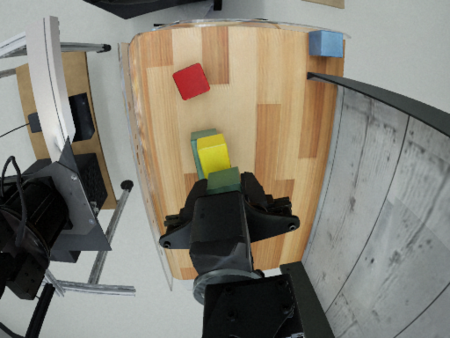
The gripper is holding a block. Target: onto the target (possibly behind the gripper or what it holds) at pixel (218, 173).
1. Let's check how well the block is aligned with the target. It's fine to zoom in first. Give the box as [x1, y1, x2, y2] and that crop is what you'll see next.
[140, 100, 270, 230]
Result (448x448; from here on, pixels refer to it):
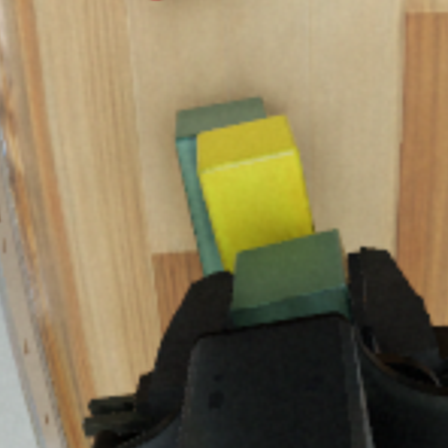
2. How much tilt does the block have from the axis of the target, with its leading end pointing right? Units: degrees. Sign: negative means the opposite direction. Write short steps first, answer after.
Leading end at (299,283)
10 mm back along its center line: (300,303)
If it were straight, that would be at (304,303)
The difference has a component of 4.0 px left
At about 3.73 px/mm, that's 4.0 / 3.73 = 1.1 mm
Its rear end leans asin(1.1 / 10) = 6° that way, so its leading end points right
So: 6
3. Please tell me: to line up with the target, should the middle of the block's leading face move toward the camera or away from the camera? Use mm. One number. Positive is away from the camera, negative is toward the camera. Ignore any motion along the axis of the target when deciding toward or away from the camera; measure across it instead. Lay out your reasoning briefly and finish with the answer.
Leading end at (299,283), target at (269,254)
Gap along the axis ≈ 8.1 mm
Pushed straight on, it lands at (295,269)
Its miss has a component of 20.3 px away from the camera
Scale that way ≈ 3.05 px/mm
Offset = 20.3 / 3.05 = 6.7 mm
So: -6.7
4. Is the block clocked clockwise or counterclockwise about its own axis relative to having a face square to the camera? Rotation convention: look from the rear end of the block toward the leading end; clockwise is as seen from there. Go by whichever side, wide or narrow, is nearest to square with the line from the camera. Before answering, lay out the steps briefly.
Across its leading end, its midline runs from (248,295) to (350,272)
Square to the camera, that would run from (246,285) to (351,281)
So it's rolled about 13° counterclockwise
So: Counterclockwise
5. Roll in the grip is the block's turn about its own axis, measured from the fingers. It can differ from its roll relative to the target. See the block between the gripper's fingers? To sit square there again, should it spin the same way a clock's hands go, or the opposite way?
It should spin the same way as a clock's hands, by 4°.
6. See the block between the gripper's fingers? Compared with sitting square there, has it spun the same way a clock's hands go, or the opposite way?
It has spun the opposite way to a clock's hands, by 4°.
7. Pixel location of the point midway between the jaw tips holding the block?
(298,297)
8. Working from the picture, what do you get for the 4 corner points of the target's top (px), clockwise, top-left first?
(195,170), (298,146), (335,327), (244,348)
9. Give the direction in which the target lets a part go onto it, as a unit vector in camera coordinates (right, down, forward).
[-0.12, -0.46, 0.88]
